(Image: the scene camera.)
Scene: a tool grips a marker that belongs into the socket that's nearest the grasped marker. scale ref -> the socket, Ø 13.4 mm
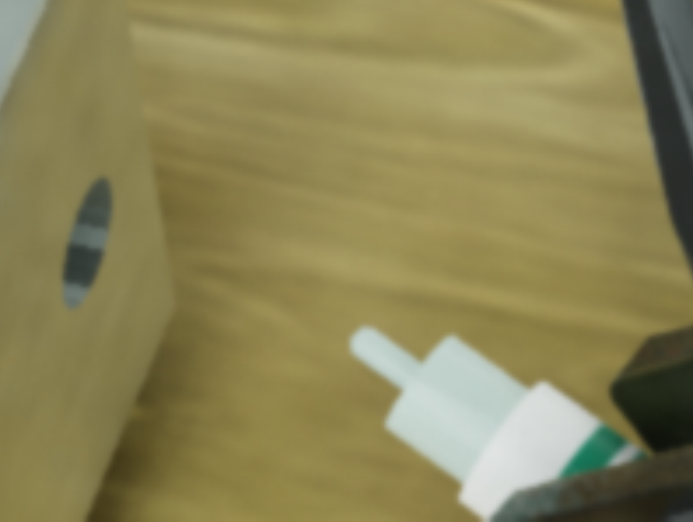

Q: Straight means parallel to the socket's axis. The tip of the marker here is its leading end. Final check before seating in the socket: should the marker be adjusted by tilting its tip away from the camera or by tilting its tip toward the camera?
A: It should be adjusted by tilting its tip 3° away from the camera.
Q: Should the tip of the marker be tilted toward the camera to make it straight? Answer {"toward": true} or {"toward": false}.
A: {"toward": false}
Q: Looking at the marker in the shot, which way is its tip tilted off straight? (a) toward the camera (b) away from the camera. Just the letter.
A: a
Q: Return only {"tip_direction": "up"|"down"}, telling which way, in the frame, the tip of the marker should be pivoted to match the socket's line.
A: {"tip_direction": "down"}
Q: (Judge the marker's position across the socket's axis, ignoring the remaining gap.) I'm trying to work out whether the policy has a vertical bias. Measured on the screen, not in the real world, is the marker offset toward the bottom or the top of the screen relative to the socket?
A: Bottom
